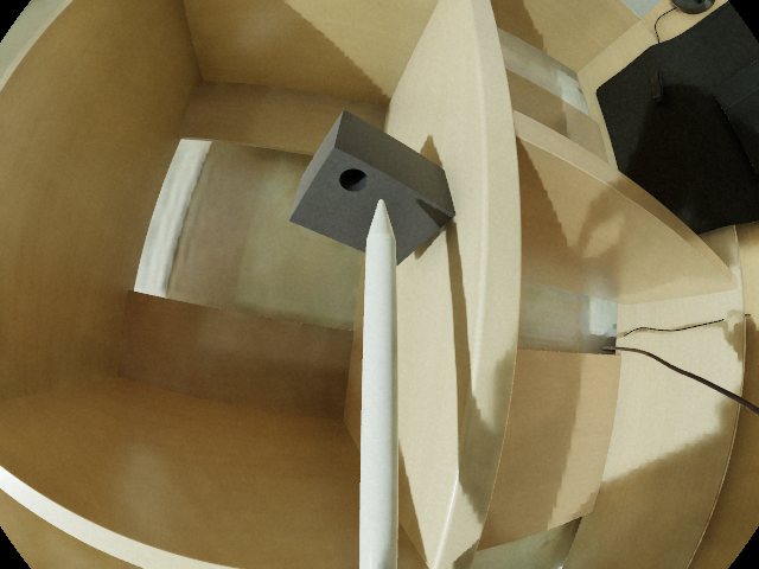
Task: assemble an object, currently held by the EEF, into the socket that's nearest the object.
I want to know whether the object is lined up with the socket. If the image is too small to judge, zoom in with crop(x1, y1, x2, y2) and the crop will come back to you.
crop(300, 100, 470, 270)
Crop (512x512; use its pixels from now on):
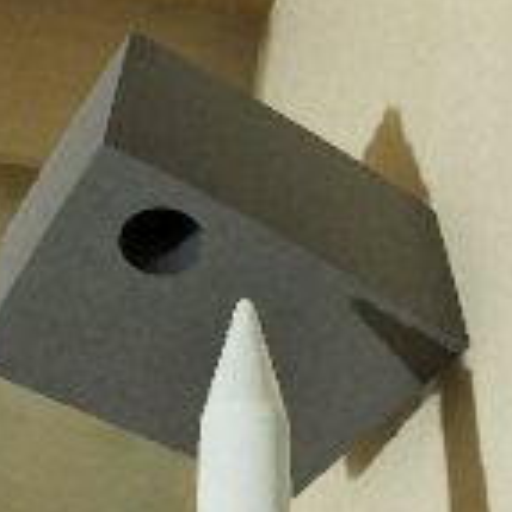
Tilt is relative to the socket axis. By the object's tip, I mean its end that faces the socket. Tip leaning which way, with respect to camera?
Toward the camera.
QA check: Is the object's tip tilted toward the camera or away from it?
The tip is tilted 7.8° toward the camera.
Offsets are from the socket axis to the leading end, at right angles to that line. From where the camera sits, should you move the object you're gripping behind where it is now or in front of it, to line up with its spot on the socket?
Behind
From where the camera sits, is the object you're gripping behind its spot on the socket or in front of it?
In front
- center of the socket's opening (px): (161, 242)
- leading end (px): (245, 302)
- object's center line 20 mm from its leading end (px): (244, 450)
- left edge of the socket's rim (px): (118, 241)
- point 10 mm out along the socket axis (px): (156, 292)
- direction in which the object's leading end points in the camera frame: [0.01, -0.89, 0.46]
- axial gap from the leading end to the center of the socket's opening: 13.9 mm
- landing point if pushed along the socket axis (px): (245, 232)
